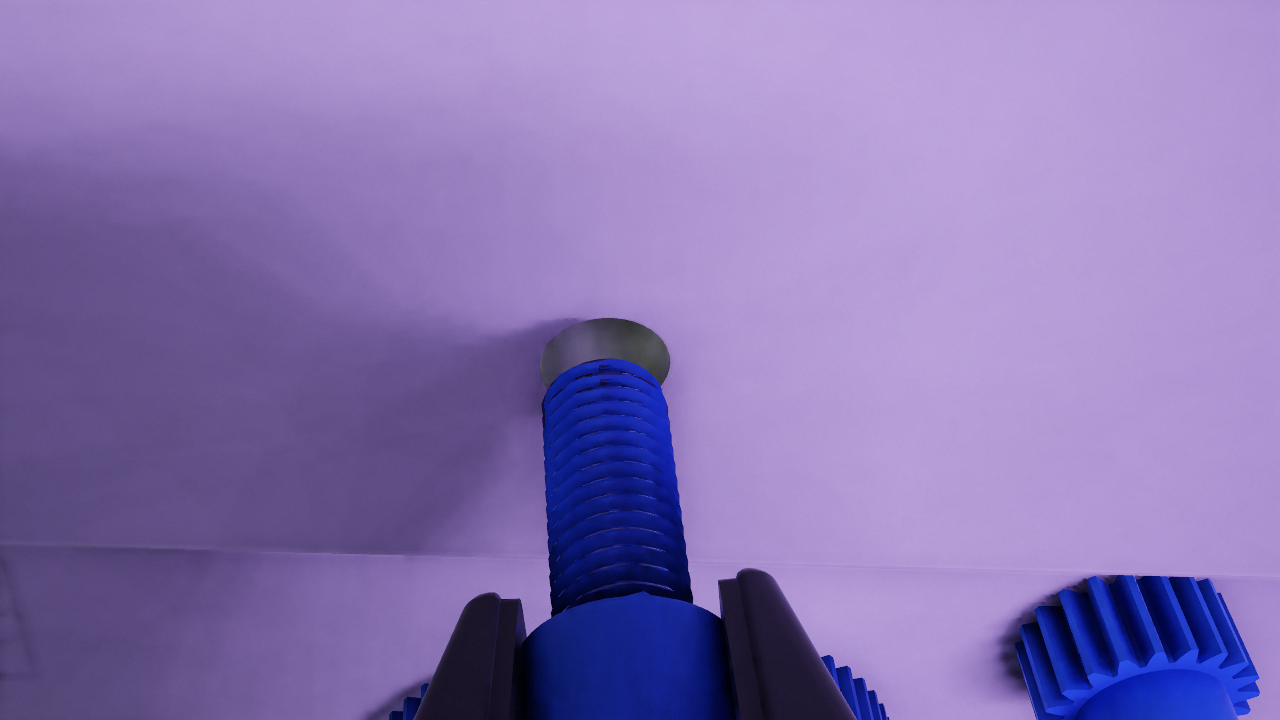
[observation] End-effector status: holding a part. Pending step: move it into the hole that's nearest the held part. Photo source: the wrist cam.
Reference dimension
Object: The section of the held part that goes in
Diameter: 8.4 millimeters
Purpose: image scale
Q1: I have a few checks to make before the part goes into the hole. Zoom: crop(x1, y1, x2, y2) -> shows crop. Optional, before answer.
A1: crop(290, 0, 1010, 720)
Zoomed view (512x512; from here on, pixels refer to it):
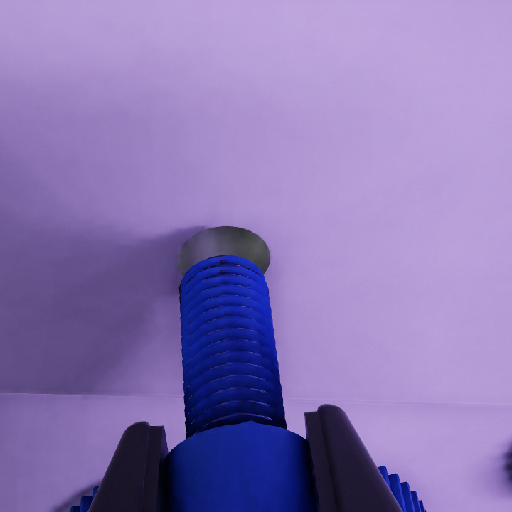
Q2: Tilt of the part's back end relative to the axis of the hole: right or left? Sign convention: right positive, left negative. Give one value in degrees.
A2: 0
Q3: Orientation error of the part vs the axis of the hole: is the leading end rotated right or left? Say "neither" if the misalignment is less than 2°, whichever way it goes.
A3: neither
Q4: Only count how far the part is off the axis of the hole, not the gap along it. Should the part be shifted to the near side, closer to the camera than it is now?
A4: No
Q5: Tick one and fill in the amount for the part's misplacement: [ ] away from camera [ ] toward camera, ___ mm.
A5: Toward camera, 1.9 mm
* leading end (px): (223, 287)
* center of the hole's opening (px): (223, 261)
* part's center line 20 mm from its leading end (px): (240, 467)
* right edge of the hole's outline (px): (269, 257)
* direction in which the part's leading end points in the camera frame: [-0.08, -0.69, 0.72]
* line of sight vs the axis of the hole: 45°
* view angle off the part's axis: 46°
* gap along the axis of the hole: 5.3 mm
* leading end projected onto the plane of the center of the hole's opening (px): (220, 247)
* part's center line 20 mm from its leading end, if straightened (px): (238, 469)
